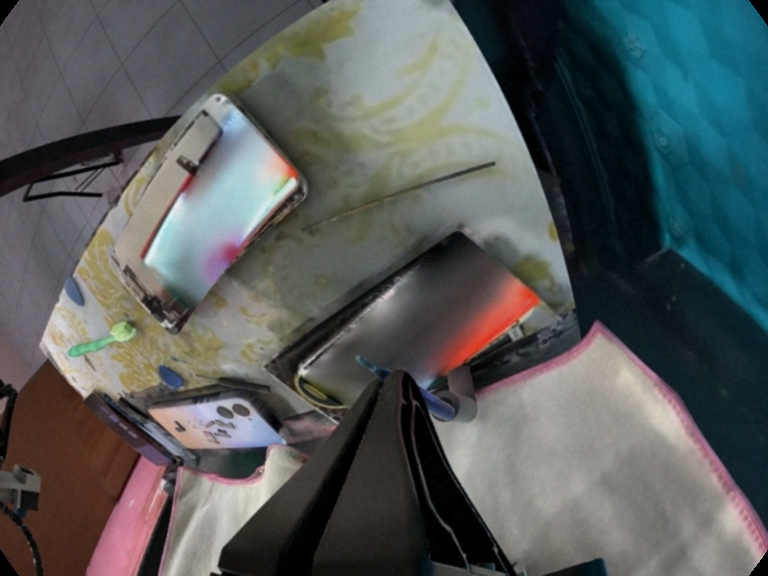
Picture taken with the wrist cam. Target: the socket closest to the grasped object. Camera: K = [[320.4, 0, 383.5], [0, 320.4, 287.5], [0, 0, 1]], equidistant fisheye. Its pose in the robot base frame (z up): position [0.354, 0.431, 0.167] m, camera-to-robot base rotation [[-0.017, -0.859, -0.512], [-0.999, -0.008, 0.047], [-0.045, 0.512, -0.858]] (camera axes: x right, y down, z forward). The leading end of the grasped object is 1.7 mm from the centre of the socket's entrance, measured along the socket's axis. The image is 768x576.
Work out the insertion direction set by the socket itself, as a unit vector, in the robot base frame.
[-0.74, -0.47, -0.48]

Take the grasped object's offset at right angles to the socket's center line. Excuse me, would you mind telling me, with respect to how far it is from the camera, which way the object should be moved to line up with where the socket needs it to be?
Farther from the camera

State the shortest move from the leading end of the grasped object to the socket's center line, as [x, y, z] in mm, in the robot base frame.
[1.1, 2.2, -3.9]

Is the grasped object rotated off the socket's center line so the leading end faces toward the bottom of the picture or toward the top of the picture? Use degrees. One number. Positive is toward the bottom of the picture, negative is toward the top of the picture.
7

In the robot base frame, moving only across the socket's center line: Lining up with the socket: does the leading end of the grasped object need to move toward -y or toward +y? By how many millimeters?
2.2 mm +y

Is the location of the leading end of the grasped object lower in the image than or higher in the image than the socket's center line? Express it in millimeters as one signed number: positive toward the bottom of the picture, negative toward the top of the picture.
3.2

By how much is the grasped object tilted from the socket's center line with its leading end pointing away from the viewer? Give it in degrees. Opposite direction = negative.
1
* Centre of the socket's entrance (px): (444, 406)
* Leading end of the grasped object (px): (447, 412)
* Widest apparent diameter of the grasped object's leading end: 15 px
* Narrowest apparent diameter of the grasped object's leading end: 14 px
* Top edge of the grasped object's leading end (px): (449, 405)
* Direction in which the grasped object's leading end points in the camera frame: [0.45, 0.50, 0.74]
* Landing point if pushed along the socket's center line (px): (448, 413)
